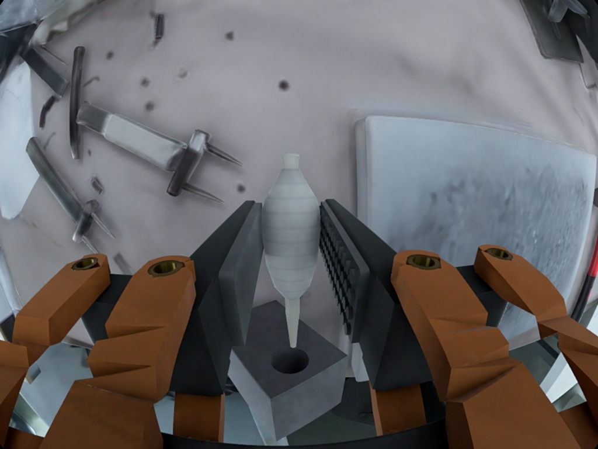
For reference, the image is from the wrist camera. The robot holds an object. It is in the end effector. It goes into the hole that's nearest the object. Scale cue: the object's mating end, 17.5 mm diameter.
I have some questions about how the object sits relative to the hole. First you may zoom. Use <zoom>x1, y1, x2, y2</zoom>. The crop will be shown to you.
<zoom>190, 220, 370, 400</zoom>
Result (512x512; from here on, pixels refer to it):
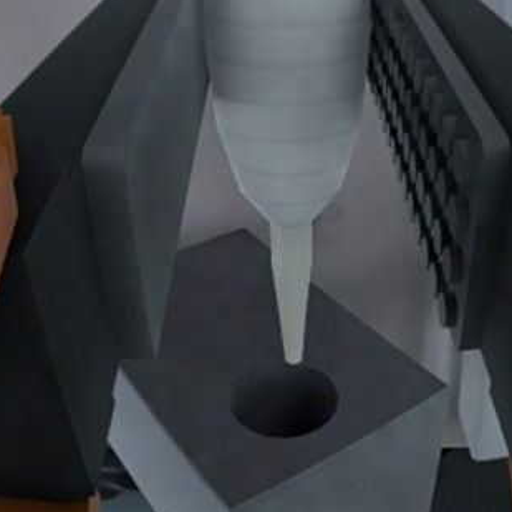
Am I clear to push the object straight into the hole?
Not yet. Swing the object's rear end 6° toward the camera, pivoting on its leading end. Move the object 1.9 mm left. Then push it straight in.
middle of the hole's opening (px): (283, 398)
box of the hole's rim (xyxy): [229, 362, 338, 437]
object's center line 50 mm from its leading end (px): (289, 85)
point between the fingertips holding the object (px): (286, 16)
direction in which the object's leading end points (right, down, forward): [0.01, 0.99, 0.17]
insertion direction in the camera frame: [0.00, 0.96, 0.27]
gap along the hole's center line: 10.3 mm
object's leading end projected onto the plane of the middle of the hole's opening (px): (294, 398)
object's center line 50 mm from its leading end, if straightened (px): (290, 97)
